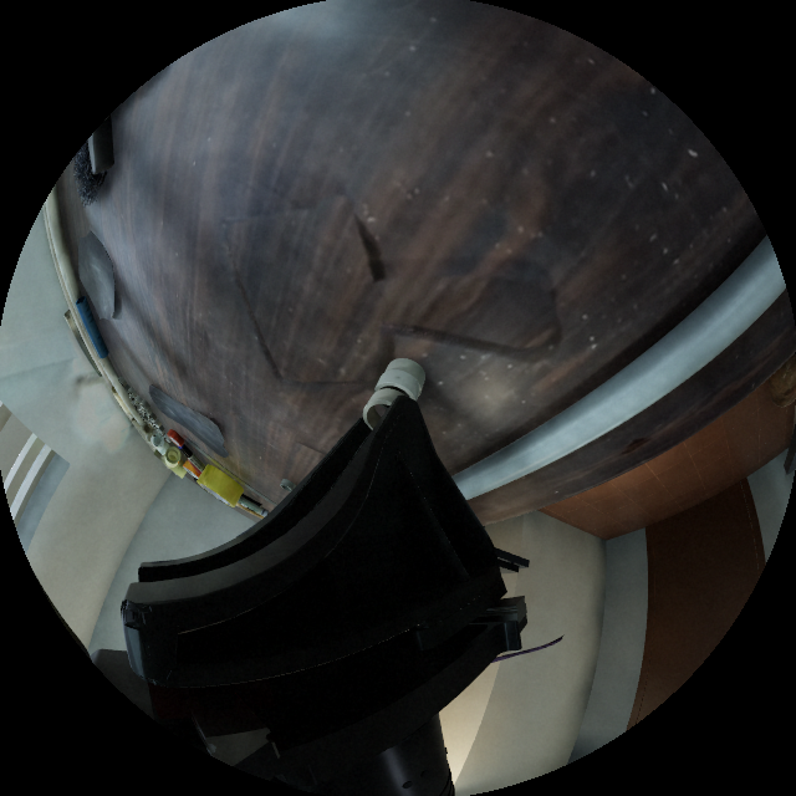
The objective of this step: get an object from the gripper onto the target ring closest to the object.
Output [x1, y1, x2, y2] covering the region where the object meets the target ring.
[340, 340, 470, 470]
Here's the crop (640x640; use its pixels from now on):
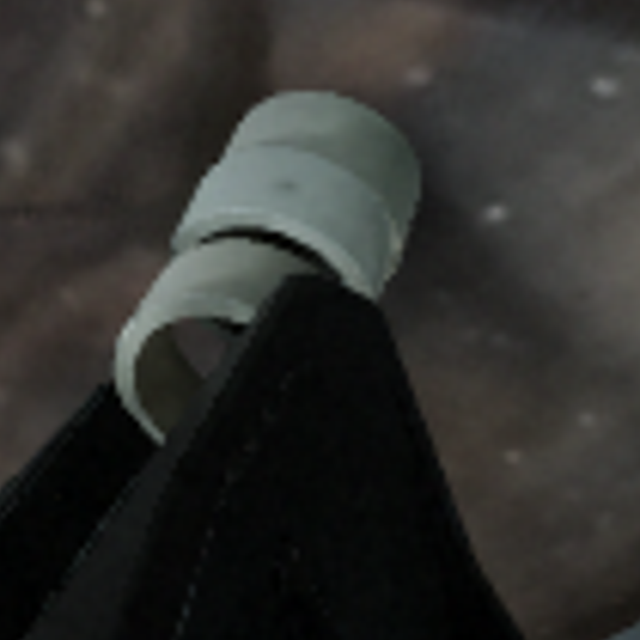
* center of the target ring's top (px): (267, 291)
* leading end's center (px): (253, 331)
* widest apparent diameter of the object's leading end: 216 px
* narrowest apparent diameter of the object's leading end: 169 px
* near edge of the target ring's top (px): (296, 222)
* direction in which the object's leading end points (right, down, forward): [0.27, -0.52, 0.81]
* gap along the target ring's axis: 3.8 mm
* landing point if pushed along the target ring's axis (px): (264, 304)
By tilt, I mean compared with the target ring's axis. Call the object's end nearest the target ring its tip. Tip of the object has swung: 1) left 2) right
2
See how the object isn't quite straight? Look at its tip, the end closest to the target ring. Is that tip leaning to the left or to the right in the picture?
Right
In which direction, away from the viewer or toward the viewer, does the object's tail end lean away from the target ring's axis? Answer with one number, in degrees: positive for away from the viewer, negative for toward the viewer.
-13
